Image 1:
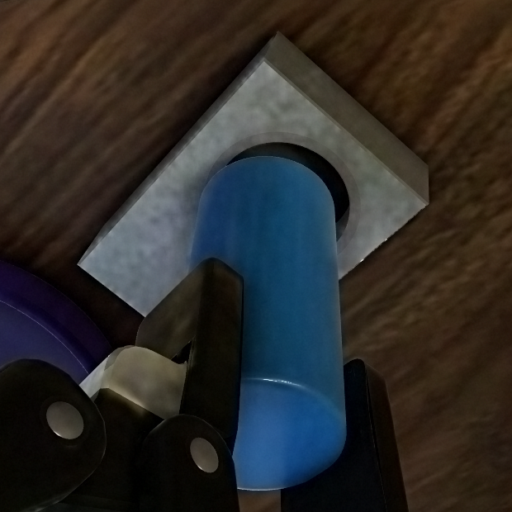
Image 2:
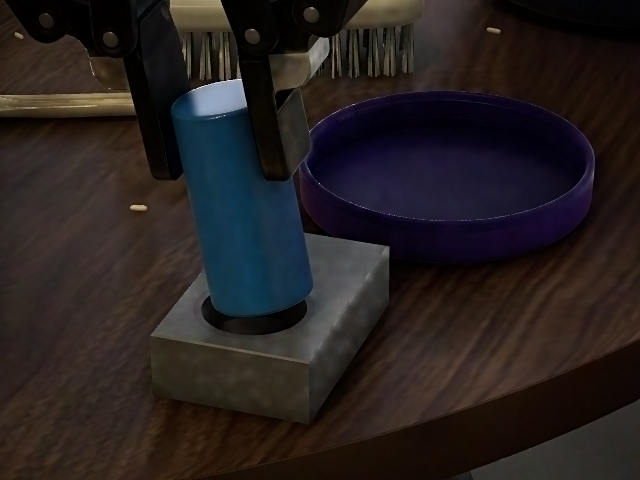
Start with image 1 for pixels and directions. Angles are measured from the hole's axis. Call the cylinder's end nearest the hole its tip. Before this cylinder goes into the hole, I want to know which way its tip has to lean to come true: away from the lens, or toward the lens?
Away from the lens
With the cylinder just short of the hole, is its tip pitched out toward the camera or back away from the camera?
Out toward the camera
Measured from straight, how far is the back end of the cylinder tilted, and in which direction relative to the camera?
7°, away from the camera
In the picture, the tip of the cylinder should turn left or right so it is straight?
right
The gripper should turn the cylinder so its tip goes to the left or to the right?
So the tip goes to the right.
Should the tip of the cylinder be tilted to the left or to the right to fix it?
The tip should be tilted to the right.
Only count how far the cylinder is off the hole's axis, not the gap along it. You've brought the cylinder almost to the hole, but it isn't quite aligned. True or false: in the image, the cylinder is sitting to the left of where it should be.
True
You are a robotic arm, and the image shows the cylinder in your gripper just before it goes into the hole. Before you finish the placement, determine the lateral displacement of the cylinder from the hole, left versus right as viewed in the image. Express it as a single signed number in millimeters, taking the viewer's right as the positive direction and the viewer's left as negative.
-2.7 mm
